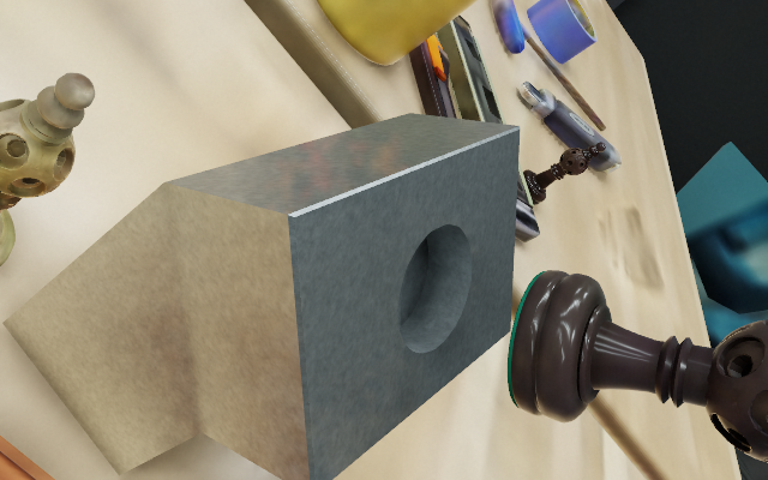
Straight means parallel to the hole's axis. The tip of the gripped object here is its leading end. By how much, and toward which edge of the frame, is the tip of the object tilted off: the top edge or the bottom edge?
5.4° toward the bottom edge
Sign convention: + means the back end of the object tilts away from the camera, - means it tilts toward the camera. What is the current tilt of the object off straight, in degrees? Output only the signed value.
+3.3
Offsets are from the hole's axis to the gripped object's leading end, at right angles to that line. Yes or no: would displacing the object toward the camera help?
No
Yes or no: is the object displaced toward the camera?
Yes
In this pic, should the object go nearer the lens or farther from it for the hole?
Farther
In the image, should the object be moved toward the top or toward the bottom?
Top
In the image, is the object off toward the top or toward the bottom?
Bottom
